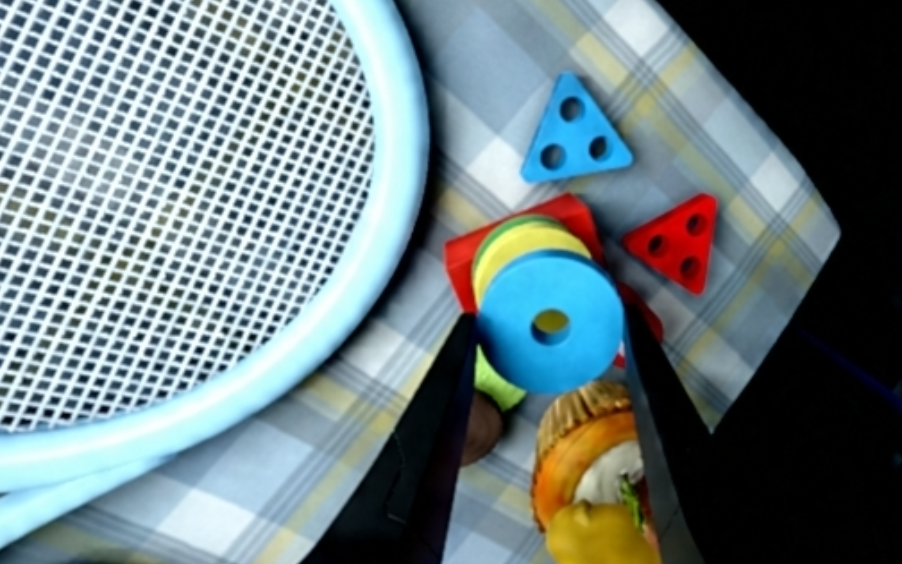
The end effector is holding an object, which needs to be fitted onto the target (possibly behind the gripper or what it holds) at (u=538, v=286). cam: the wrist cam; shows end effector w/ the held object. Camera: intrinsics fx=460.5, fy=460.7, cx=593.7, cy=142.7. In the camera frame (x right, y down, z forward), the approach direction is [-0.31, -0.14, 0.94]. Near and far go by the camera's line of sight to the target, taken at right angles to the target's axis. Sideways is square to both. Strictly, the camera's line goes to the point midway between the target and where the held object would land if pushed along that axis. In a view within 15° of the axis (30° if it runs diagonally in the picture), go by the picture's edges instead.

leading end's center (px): (551, 314)
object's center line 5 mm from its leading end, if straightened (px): (555, 322)
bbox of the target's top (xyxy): [477, 228, 596, 344]
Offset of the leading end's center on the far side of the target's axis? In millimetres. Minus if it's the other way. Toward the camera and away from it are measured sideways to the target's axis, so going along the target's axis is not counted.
-1.9
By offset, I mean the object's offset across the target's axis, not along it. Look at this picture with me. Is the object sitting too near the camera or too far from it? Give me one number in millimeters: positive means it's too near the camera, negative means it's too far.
+1.9 mm
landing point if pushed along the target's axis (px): (536, 282)
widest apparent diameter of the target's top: 126 px
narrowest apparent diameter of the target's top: 109 px
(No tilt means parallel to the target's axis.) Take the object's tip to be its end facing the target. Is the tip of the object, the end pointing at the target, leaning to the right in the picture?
Yes
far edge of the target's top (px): (561, 335)
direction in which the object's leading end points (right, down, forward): [-0.07, -0.16, 0.98]
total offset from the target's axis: 1.9 mm
